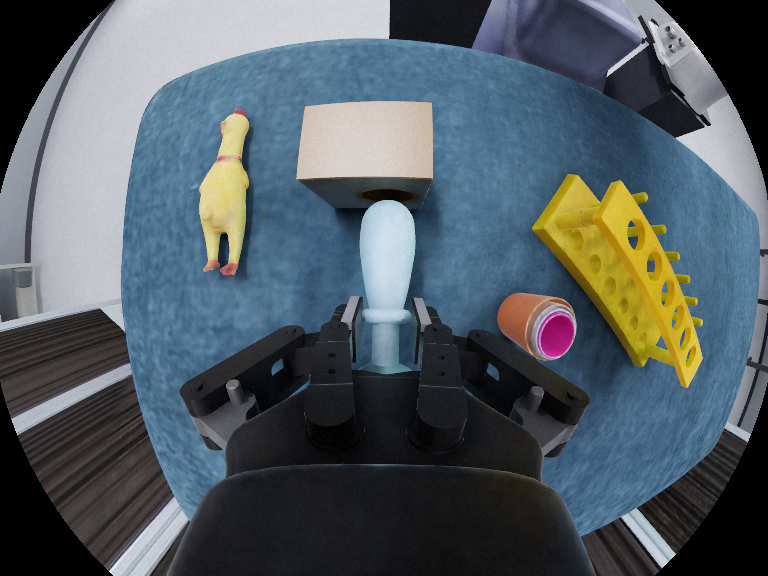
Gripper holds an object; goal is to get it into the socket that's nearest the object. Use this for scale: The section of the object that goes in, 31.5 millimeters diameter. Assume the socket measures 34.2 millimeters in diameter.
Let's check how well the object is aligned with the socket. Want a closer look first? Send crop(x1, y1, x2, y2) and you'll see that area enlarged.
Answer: crop(210, 130, 460, 380)
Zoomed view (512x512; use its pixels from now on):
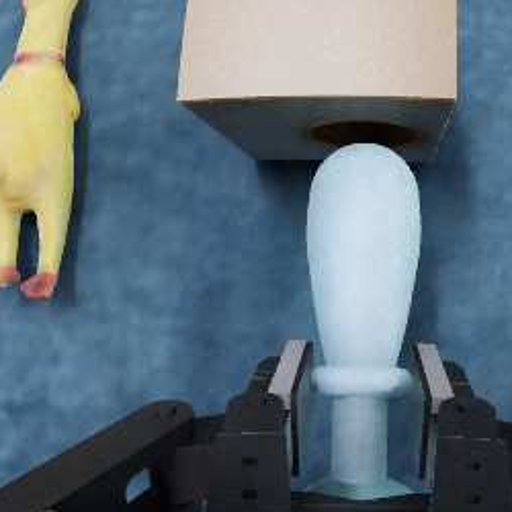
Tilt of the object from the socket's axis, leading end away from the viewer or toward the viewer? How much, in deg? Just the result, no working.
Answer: Away, 12°
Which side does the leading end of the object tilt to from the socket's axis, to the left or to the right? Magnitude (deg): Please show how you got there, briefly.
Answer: Leading end at (365, 148)
50 mm back along its center line: (361, 319)
If it were straight, that would be at (359, 320)
The difference has a component of 2.2 px to the right
At about 3.58 px/mm, that's 2.2 / 3.58 = 0.6 mm
Its rear end leans asin(0.6 / 50) = 1° that way, so its leading end points to the left
Answer: Left, 1°
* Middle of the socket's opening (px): (364, 135)
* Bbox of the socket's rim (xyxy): [309, 121, 419, 147]
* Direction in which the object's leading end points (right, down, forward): [0.02, -0.99, 0.11]
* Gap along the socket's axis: 6.7 mm
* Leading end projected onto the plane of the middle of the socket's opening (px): (365, 126)
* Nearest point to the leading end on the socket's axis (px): (363, 156)
